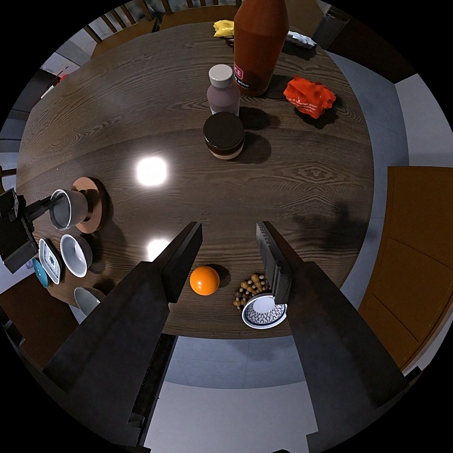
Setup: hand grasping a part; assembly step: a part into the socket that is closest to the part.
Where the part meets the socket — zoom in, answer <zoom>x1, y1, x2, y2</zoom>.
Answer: <zoom>20, 160, 120, 260</zoom>
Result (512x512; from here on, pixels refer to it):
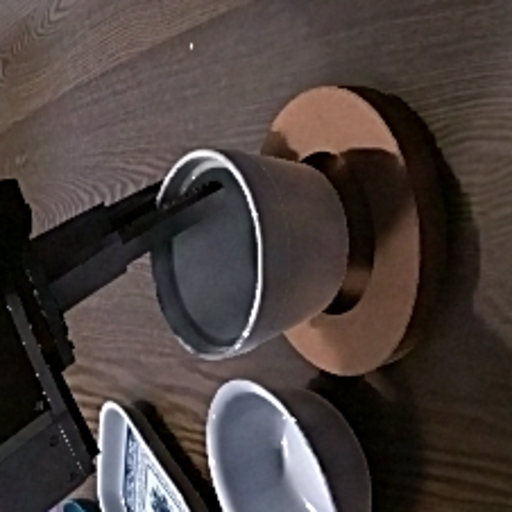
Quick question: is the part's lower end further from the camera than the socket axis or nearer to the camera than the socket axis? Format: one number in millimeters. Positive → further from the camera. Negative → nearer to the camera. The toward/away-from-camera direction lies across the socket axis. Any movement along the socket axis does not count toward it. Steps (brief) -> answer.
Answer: Leading end at [299, 241], socket at [324, 234]
Gap along the axis ≈ 13.3 mm
Pushed straight in, it lands at [319, 236]
Its miss has a component of 5.3 px further from the camera
Scale that way ≈ 1.21 px/mm
Offset = 5.3 / 1.21 = 4.4 mm
Final answer: 4.4
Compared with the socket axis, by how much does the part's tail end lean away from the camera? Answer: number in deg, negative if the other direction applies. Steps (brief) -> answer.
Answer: If it were straight, the part would be seen about 52° from end-on
It's seen about 45° from end-on
Its tail end leans 52 - 45 = 7° nearer to the camera, so its leading end points further from the camera
Final answer: -7
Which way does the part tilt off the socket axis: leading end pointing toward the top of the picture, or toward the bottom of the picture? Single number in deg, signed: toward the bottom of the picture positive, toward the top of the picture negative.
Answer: 3
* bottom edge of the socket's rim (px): [338, 314]
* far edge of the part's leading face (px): [255, 251]
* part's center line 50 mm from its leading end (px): [226, 251]
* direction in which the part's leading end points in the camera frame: [-0.09, -0.18, 0.98]
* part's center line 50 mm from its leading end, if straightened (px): [219, 260]
